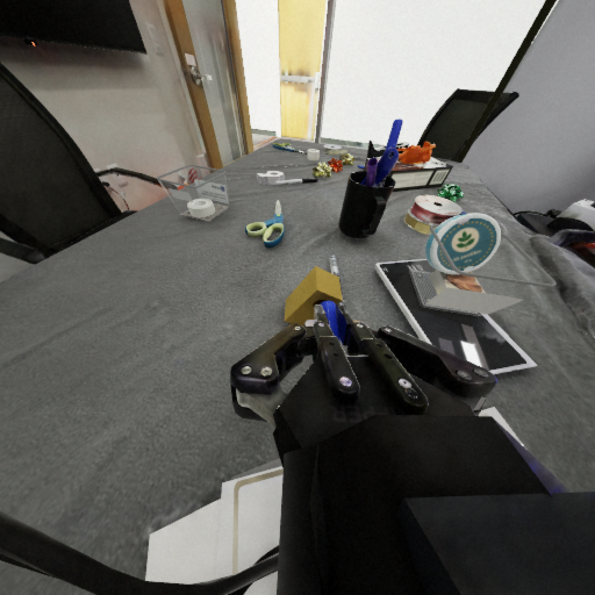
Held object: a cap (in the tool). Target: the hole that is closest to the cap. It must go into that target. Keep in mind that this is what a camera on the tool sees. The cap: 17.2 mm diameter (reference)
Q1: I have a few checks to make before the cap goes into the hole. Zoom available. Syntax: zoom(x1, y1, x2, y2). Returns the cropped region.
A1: zoom(260, 250, 380, 370)
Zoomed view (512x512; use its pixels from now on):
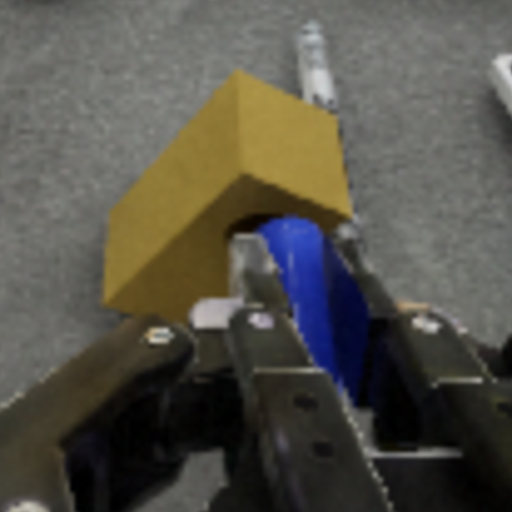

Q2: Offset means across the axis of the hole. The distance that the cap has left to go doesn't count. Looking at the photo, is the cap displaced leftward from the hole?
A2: No

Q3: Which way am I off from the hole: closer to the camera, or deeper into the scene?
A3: Closer to the camera.

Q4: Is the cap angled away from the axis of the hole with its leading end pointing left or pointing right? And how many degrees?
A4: Left, 1°

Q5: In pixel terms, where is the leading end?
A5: (286, 236)

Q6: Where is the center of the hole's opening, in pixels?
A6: (261, 235)

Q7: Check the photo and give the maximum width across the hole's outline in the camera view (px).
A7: 74 px

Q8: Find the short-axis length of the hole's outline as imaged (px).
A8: 42 px

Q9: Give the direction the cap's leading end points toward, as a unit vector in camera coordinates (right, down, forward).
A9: [0.01, -0.78, 0.63]

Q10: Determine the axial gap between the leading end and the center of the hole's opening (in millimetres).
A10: 6.0 mm

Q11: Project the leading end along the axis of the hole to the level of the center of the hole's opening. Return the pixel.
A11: (284, 217)

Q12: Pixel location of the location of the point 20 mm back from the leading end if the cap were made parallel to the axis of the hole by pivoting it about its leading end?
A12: (293, 306)
